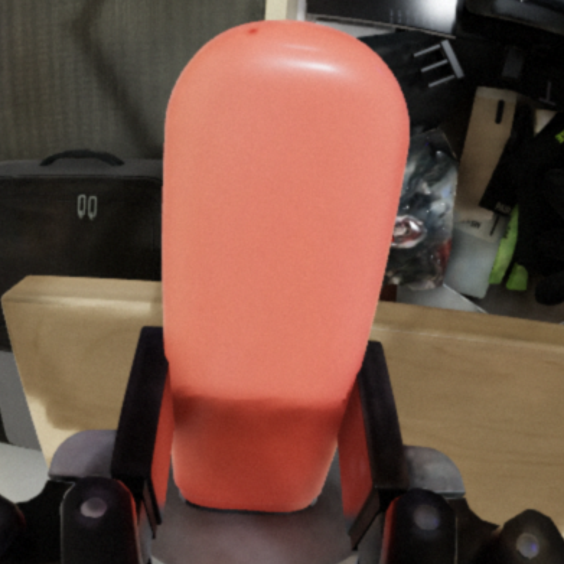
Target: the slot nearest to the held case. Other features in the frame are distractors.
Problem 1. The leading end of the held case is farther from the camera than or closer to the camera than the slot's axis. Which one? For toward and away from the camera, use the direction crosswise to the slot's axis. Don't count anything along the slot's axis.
closer
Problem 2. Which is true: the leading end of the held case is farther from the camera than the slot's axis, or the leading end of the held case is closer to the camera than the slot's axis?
closer
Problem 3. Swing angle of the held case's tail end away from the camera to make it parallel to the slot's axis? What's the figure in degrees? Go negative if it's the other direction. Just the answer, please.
1.2
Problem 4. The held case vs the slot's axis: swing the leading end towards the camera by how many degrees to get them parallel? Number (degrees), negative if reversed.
1.2
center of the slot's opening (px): (248, 485)
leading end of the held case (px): (247, 484)
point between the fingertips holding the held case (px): (260, 359)
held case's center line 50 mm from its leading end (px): (261, 368)
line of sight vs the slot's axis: 30.7°
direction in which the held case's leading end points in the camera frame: [-0.07, 0.70, 0.72]
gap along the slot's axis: 7.6 mm
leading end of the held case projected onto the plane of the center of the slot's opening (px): (247, 497)
